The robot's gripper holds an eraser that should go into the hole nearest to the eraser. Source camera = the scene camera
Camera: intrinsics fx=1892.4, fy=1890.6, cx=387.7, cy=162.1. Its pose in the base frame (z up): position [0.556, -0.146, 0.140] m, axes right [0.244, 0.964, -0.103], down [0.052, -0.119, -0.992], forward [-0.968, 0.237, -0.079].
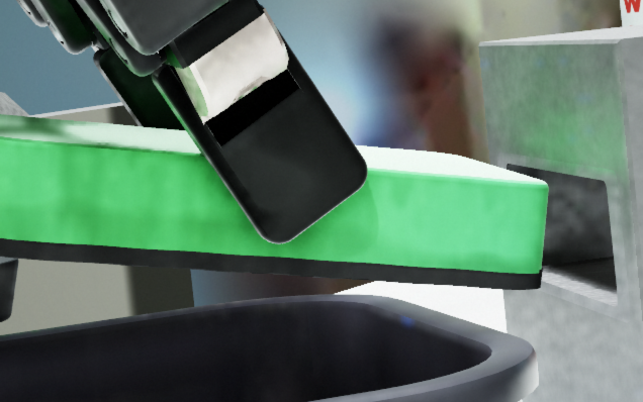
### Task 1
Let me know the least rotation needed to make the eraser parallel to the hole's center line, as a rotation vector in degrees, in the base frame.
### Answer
[12, 0, -5]
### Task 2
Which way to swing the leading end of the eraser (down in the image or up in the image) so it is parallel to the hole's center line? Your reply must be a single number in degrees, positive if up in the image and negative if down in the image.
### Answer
10.8
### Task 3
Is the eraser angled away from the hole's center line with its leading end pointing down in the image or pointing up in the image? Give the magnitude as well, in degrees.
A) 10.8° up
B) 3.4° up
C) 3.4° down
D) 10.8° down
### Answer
D
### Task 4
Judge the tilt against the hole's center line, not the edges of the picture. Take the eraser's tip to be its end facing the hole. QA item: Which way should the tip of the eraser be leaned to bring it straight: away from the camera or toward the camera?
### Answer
The tip should be leaned 6.3° toward the camera.
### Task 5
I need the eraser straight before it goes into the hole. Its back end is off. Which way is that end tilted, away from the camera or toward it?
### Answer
Toward the camera.
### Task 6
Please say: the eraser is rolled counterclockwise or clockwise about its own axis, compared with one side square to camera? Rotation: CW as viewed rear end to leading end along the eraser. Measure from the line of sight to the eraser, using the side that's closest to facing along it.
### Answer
Clockwise
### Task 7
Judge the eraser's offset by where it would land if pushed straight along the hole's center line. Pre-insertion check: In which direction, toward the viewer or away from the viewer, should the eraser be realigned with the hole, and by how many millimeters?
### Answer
Toward the viewer, 10 mm
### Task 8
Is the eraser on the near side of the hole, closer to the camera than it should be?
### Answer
No
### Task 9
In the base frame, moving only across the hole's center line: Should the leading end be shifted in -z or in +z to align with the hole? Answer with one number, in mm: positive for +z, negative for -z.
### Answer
-2
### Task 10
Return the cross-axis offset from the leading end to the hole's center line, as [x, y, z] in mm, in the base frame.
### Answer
[10.4, 0.0, -2.3]
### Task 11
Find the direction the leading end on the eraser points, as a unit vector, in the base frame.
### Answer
[-0.08, 0.98, -0.20]
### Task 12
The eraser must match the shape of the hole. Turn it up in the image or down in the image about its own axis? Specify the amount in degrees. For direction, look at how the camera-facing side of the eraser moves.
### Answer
Up, 3.2°
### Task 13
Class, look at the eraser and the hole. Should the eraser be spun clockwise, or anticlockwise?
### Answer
anticlockwise
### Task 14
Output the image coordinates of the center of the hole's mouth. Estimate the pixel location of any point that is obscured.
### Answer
(557, 230)
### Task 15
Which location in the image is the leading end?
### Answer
(502, 218)
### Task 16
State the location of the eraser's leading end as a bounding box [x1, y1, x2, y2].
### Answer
[453, 155, 558, 289]
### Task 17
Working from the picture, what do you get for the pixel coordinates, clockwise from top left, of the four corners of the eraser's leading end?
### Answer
(463, 155), (558, 183), (546, 289), (453, 249)
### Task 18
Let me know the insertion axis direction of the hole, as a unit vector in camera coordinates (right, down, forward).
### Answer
[0.96, -0.12, 0.24]
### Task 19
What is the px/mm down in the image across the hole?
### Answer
5.2
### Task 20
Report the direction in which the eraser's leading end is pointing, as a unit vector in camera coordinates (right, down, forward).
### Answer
[0.94, 0.08, 0.33]
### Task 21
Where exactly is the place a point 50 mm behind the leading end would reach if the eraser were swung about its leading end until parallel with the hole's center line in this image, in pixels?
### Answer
(254, 251)
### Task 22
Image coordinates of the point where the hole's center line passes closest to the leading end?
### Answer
(520, 235)
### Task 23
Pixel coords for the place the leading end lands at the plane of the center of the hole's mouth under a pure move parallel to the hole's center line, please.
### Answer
(539, 213)
